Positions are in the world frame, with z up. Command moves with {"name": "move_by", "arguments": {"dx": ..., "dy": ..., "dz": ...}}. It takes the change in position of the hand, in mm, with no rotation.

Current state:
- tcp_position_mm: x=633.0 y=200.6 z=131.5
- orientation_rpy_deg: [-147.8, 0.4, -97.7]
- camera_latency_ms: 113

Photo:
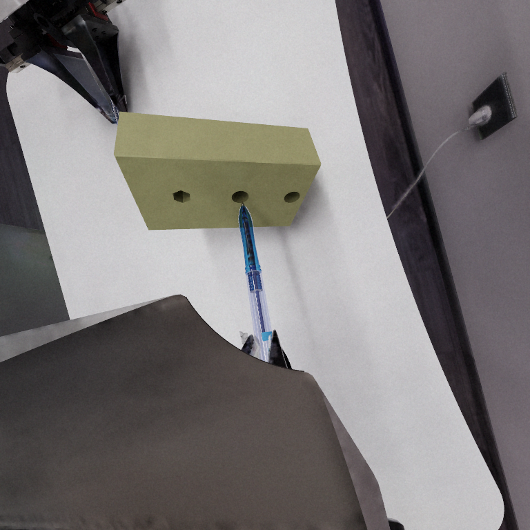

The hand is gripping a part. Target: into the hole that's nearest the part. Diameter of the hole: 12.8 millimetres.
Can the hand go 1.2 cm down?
{"name": "move_by", "arguments": {"dx": 0.0, "dy": 0.0, "dz": -12.0}}
